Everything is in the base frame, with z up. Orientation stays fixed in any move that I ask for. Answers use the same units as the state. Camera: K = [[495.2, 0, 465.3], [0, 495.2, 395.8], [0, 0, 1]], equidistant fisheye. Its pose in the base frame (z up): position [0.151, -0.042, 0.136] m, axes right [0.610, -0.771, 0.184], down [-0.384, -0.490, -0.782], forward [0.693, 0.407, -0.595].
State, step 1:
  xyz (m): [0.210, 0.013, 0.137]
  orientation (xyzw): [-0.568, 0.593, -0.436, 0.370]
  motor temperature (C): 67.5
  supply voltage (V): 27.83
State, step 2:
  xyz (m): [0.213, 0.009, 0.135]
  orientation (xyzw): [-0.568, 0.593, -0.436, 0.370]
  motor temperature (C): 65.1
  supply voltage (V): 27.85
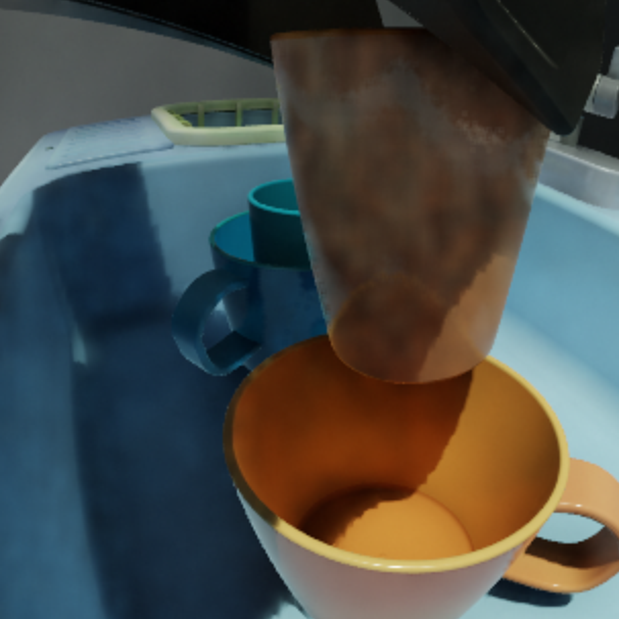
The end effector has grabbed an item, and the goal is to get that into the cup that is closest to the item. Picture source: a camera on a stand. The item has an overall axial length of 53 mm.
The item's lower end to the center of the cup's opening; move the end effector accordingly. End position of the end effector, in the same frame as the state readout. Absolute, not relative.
[0.201, -0.001, 0.128]
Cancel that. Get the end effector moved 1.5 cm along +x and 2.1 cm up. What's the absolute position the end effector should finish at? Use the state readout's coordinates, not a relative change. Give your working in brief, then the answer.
Now at [0.213, 0.009, 0.135]
Move by [0.015, 0.000, 0.021]
x: 0.213 + 0.015 = 0.228
y: 0.009 + 0.000 = 0.009
z: 0.135 + 0.021 = 0.156
Answer: [0.228, 0.009, 0.156]
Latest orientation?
[-0.568, 0.593, -0.436, 0.370]
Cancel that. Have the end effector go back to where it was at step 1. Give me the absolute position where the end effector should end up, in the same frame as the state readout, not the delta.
[0.210, 0.013, 0.137]
